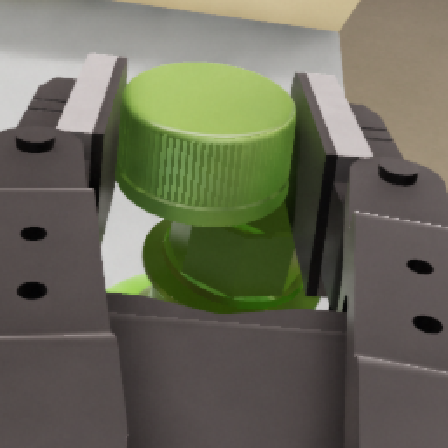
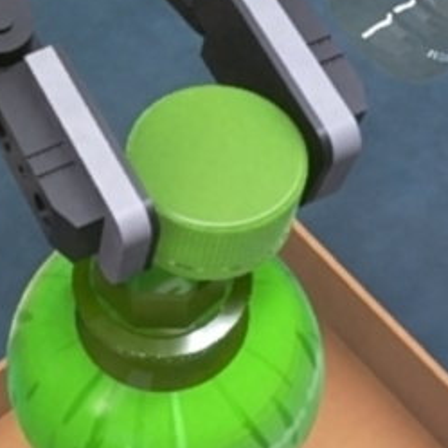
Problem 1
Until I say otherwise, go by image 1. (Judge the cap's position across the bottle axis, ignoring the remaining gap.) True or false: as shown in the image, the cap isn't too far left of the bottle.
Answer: False

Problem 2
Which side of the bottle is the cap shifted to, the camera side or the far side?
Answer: The camera side, 2.5 mm.

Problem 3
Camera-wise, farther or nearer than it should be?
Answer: Nearer

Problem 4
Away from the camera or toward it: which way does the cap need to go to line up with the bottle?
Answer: away

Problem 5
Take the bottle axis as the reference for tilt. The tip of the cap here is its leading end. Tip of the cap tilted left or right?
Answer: Right
